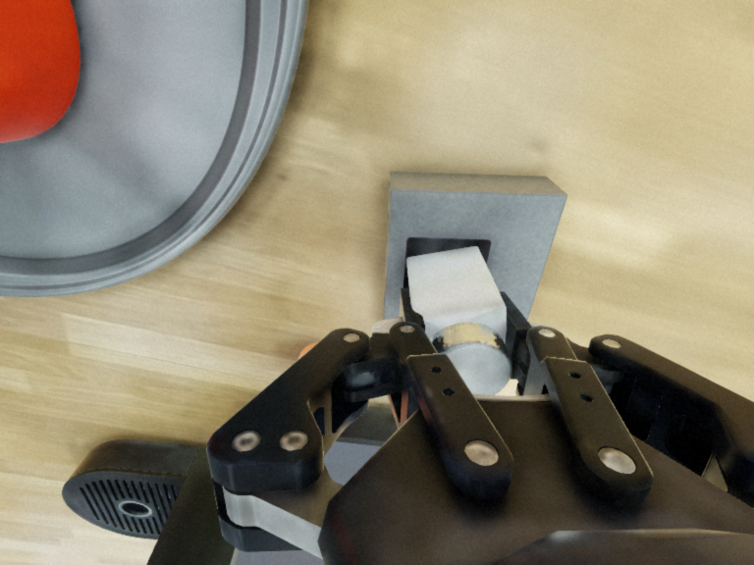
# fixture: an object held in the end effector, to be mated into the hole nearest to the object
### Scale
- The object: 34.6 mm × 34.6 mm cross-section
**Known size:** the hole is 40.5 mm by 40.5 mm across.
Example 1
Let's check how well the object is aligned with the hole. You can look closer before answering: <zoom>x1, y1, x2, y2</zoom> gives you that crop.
<zoom>330, 170, 580, 420</zoom>
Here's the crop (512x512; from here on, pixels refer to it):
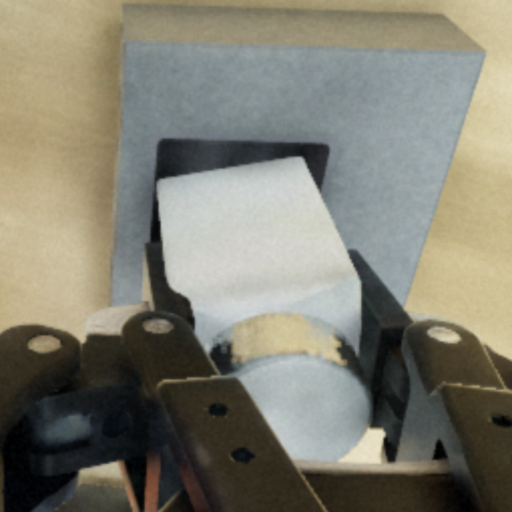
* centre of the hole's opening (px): x=233, y=214
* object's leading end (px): x=235, y=226
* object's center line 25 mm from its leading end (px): x=251, y=287
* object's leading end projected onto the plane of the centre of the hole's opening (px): x=234, y=222

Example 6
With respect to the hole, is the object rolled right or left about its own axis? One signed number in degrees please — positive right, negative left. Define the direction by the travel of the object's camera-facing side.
-13

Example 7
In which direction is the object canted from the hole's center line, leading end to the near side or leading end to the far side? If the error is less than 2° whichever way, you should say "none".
none

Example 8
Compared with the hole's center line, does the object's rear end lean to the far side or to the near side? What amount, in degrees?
near side, 1°

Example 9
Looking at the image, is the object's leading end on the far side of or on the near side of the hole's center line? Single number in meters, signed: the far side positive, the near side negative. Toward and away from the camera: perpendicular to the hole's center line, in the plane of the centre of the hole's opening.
0.0023

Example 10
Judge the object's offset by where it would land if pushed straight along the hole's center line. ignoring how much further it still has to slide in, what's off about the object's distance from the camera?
it's too far

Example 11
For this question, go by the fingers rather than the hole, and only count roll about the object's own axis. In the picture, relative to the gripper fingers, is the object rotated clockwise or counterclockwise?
It's rotated counterclockwise.

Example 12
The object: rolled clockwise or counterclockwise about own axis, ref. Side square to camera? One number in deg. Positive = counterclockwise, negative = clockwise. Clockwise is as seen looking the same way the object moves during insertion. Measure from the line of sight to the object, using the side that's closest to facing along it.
-6

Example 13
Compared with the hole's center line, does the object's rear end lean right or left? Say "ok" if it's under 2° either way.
ok
